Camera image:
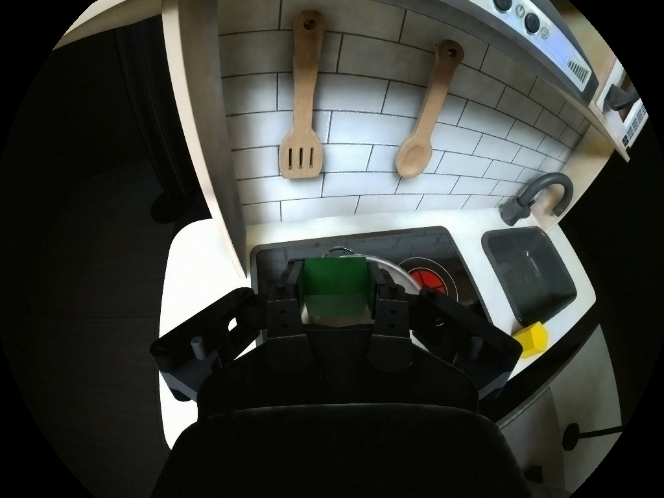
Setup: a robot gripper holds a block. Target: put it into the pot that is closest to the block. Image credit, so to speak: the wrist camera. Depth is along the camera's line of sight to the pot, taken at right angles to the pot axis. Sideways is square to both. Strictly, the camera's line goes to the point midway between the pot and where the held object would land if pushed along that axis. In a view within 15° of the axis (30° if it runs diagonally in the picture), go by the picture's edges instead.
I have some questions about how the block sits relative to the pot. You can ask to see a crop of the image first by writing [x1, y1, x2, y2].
[150, 108, 540, 498]
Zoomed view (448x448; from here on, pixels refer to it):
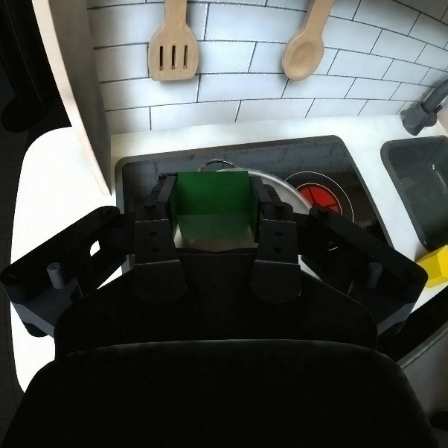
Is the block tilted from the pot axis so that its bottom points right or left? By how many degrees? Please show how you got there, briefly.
Bottom at (212, 219)
30 mm back along its center line: (213, 197)
If it were straight, that would be at (219, 199)
The difference has a component of 6.0 px left
At about 1.83 px/mm, that's 6.0 / 1.83 = 3.3 mm
Its top leans asin(3.3 / 30) = 6° that way, so its bottom points right
Answer: 6° right
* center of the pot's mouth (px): (249, 241)
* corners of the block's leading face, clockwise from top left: (183, 202), (241, 201), (244, 237), (182, 239)
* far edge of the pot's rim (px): (278, 180)
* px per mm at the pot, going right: 1.4
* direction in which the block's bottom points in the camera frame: [0.00, 0.60, 0.80]
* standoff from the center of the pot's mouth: 16.4 mm
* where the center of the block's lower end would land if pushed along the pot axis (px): (210, 228)
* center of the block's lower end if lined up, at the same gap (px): (255, 233)
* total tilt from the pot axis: 6°
